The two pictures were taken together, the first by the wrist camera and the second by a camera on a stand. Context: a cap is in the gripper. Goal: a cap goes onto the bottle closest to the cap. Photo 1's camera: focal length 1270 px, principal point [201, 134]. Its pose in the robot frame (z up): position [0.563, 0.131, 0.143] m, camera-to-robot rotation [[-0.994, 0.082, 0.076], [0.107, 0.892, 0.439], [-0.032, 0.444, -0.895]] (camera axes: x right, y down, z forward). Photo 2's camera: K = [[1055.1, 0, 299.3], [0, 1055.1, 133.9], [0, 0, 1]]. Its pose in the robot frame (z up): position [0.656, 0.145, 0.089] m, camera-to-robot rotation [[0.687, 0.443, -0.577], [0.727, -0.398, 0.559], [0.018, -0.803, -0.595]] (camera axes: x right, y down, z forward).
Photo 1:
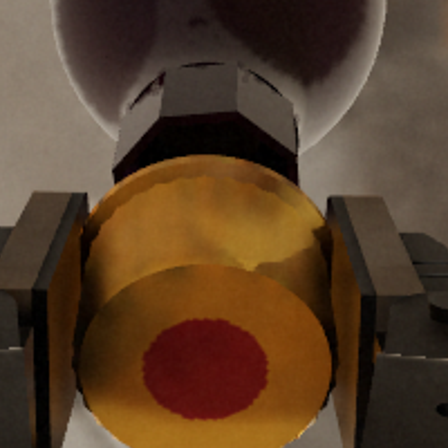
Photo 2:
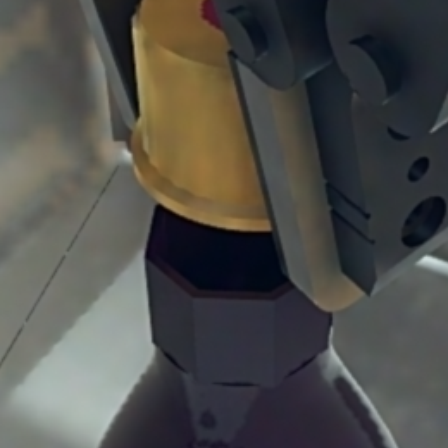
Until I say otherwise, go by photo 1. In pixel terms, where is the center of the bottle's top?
[208, 196]

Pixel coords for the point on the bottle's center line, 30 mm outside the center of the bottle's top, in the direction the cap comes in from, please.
[201, 327]

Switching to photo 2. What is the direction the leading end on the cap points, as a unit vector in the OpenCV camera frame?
[-0.01, 0.82, 0.57]

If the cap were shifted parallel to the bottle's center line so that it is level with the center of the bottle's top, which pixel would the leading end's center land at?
[262, 222]

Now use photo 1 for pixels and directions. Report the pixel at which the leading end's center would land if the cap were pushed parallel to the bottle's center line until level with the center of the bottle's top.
[208, 220]

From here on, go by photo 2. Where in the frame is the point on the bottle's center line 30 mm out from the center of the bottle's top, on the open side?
[236, 39]

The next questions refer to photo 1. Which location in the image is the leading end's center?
[205, 271]

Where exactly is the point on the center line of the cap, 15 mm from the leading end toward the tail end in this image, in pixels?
[205, 343]

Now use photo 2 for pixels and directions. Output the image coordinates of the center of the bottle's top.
[240, 233]

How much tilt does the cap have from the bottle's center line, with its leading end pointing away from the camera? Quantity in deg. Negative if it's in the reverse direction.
-2

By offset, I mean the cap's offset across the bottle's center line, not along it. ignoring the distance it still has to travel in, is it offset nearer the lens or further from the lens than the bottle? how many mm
further from the lens, 2.1 mm

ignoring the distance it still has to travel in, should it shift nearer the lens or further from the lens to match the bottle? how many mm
nearer the lens, 2.1 mm

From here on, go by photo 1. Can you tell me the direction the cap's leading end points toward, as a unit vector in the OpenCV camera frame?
[0.01, -0.45, 0.89]

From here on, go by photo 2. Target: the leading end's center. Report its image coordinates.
[262, 146]
